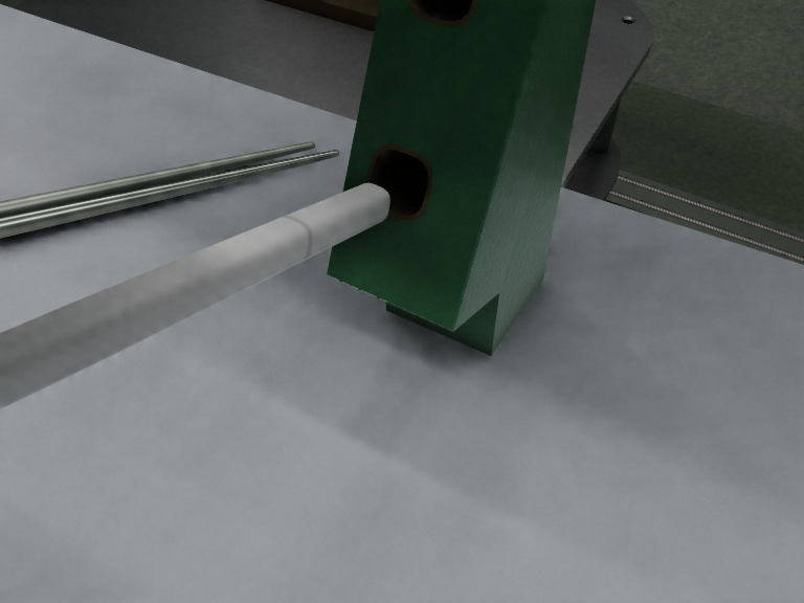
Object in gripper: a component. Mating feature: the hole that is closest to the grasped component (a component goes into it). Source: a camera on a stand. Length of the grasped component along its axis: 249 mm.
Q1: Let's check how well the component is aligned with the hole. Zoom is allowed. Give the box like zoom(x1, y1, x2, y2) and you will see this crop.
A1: zoom(240, 140, 430, 330)
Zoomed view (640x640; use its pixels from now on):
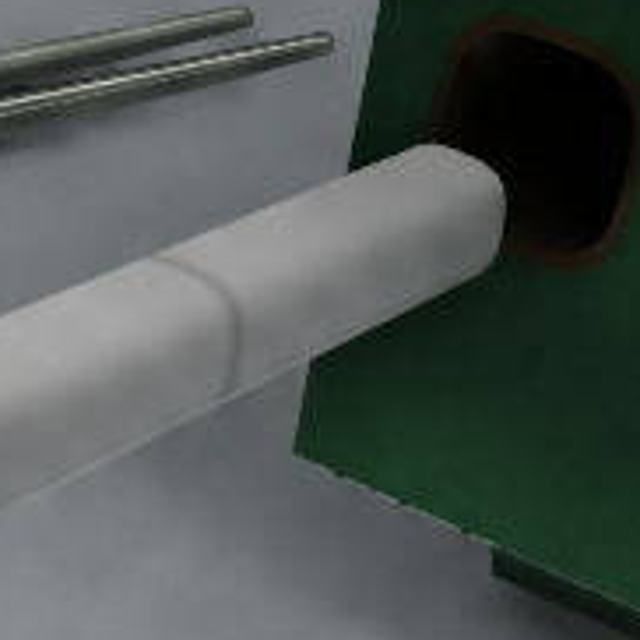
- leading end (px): (456, 206)
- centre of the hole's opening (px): (533, 144)
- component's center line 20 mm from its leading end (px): (253, 298)
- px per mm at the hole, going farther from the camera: 15.4
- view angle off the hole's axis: 30°
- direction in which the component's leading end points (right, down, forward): [0.48, -0.33, 0.81]
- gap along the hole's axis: 3.8 mm
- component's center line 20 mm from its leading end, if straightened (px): (263, 290)
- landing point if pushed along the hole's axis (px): (489, 192)
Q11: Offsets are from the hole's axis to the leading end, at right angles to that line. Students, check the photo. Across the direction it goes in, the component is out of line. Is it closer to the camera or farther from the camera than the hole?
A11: Farther
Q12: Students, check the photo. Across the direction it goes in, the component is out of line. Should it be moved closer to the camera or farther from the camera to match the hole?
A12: Closer
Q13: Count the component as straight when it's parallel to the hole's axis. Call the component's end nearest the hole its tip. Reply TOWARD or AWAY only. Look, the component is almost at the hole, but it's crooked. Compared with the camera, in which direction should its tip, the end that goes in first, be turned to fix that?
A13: AWAY
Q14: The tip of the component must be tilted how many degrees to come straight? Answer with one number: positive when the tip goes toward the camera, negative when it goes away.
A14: -2°
